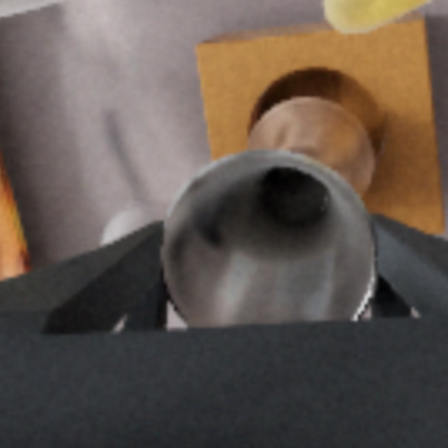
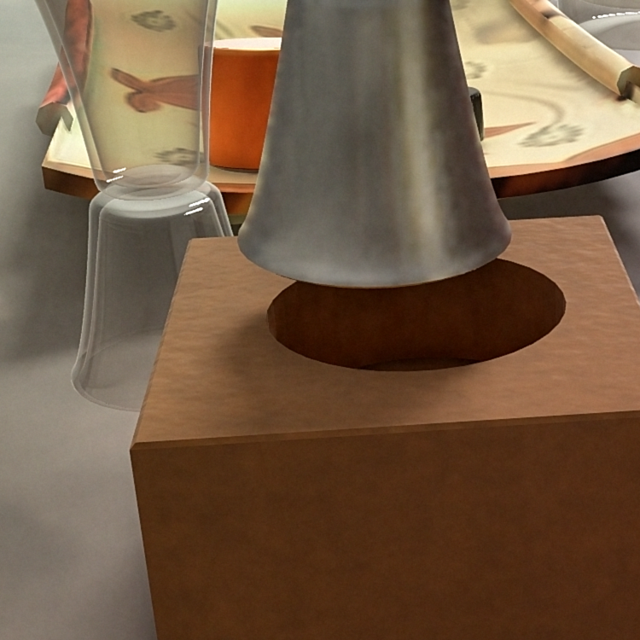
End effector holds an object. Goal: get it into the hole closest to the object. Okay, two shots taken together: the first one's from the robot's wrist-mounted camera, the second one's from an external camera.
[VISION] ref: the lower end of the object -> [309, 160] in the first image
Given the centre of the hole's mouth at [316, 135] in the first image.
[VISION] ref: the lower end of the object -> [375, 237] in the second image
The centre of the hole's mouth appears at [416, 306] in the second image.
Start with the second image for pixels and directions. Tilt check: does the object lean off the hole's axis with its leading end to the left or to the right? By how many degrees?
Left, 2 degrees

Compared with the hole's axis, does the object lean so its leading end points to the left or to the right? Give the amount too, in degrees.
Left, 2 degrees

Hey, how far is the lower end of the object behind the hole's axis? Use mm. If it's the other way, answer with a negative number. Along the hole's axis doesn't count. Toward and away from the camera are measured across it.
1.9

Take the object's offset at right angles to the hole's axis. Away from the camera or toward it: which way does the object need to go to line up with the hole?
toward

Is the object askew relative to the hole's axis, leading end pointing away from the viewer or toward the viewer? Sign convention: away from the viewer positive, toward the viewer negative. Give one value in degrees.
0

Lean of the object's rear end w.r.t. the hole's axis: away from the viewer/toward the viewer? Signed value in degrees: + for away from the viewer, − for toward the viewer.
0
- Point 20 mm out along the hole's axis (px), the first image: [310, 150]
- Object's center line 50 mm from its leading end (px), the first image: [290, 205]
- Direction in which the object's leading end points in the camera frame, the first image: [0.04, -0.14, 0.99]
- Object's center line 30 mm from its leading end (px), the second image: [369, 29]
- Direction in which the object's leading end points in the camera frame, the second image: [0.00, 0.91, 0.42]
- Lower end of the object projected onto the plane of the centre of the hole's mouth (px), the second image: [379, 303]
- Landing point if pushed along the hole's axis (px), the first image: [312, 152]
